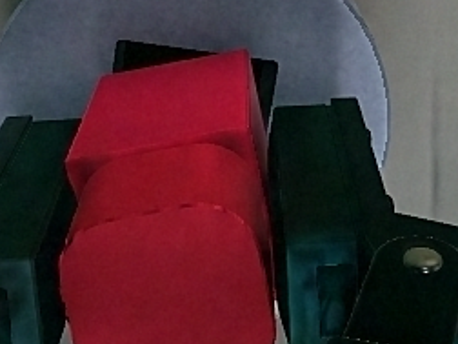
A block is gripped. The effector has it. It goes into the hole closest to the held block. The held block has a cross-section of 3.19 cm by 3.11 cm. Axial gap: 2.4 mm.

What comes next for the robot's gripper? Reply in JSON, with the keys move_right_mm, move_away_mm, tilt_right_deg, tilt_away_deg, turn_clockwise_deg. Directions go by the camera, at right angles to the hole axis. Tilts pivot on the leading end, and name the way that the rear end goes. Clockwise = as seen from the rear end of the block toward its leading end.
{"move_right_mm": -0.6, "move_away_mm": -0.2, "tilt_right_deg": 1, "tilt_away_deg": 1, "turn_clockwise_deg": 20}
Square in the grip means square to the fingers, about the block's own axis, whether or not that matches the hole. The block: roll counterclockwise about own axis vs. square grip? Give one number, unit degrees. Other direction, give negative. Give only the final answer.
8
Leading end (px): (188, 133)
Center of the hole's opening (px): (186, 127)
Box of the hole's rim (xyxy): [96, 39, 279, 212]
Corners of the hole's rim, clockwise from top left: (116, 39), (279, 61), (253, 212), (96, 192)
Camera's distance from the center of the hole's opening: 19.2 cm
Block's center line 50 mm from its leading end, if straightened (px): (176, 278)
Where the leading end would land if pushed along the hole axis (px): (189, 129)
